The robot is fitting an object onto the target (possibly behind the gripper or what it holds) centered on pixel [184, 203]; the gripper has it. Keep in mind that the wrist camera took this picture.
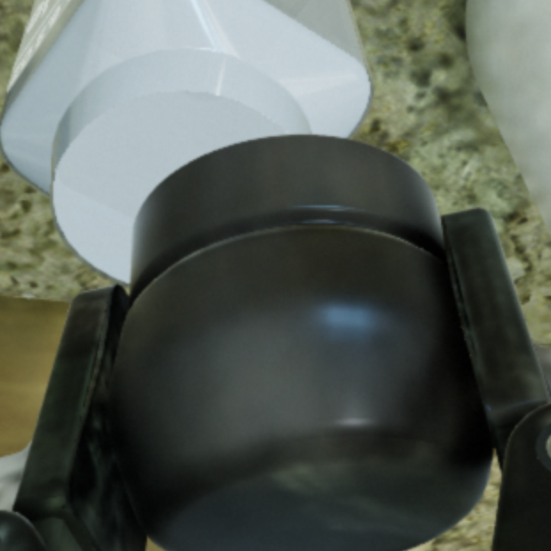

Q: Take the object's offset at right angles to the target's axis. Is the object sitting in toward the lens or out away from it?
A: out

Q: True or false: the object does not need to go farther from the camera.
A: True

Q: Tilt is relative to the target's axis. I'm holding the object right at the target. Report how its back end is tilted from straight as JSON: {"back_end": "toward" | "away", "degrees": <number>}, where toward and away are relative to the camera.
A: {"back_end": "away", "degrees": 14}

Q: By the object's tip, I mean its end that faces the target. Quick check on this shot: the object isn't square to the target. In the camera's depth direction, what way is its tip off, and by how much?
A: Toward the camera, 14°

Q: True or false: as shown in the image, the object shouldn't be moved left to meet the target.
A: False

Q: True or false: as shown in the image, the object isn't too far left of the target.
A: True

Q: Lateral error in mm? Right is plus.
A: 15.6 mm
